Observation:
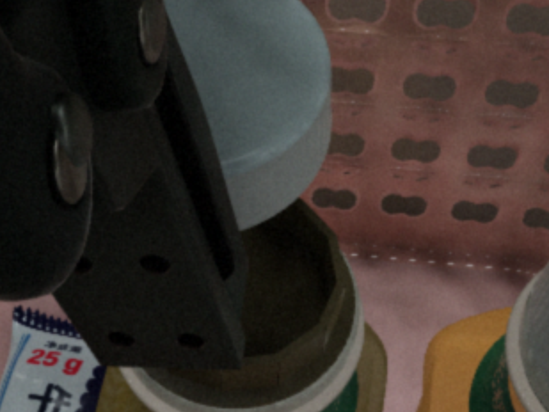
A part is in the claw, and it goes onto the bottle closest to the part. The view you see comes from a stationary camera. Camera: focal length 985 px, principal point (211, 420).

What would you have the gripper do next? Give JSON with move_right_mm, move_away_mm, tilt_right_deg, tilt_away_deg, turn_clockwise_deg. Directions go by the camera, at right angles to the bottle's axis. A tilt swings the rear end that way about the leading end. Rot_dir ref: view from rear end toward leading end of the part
{"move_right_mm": 4.6, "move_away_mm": -15.3, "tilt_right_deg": 1, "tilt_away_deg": -1, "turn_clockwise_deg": 0}
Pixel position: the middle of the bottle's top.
(235, 270)
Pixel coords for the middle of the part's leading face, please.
(195, 128)
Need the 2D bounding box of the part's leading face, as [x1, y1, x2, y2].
[61, 27, 330, 240]
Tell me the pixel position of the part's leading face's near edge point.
(201, 239)
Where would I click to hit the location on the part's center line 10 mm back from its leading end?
(190, 77)
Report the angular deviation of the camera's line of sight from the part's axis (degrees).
41°
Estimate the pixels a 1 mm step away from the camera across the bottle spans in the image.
5.6
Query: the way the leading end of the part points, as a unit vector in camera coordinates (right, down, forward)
[0.06, 0.42, 0.91]
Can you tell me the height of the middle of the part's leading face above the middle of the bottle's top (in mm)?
14.5 mm
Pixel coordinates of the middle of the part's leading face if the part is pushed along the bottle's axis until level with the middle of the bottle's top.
(200, 189)
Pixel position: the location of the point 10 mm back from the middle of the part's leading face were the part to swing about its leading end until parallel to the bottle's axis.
(191, 78)
